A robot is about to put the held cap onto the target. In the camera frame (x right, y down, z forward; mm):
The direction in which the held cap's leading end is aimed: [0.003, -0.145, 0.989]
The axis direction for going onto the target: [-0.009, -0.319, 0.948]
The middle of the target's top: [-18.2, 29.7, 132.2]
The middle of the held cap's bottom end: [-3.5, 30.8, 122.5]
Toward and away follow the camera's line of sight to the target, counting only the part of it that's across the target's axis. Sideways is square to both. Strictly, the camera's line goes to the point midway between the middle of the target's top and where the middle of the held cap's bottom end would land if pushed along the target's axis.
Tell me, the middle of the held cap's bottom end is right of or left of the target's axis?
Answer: Right

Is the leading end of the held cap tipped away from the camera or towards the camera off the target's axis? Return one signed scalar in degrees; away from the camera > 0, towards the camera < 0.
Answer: 10

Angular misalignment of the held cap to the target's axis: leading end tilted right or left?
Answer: Right

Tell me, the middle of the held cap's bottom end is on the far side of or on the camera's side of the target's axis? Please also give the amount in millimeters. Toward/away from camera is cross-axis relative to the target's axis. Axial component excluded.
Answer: Camera's side, 4.1 mm
